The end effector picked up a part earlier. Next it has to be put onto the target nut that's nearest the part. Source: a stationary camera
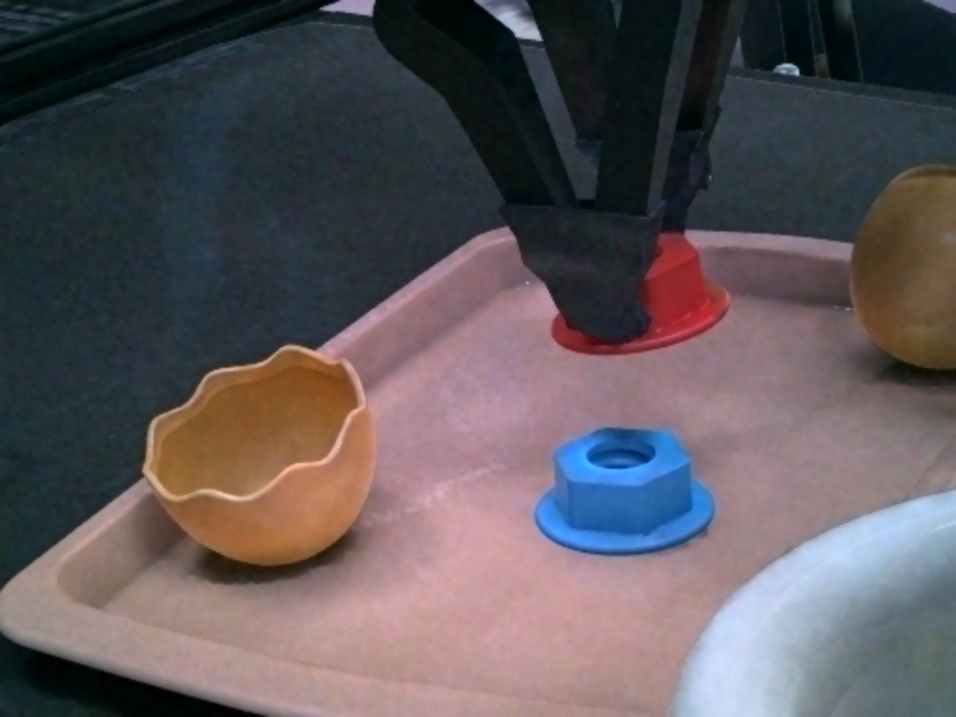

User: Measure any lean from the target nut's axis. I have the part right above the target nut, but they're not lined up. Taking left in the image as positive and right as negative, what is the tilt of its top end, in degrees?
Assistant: 7°
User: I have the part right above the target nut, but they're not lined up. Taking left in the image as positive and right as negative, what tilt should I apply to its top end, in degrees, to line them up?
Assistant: -7°
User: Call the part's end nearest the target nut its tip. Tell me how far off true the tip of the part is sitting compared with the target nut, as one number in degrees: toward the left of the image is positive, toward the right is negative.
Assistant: -7°
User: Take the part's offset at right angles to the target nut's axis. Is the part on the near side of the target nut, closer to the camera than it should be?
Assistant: No
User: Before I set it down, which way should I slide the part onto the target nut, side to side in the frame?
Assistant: Left
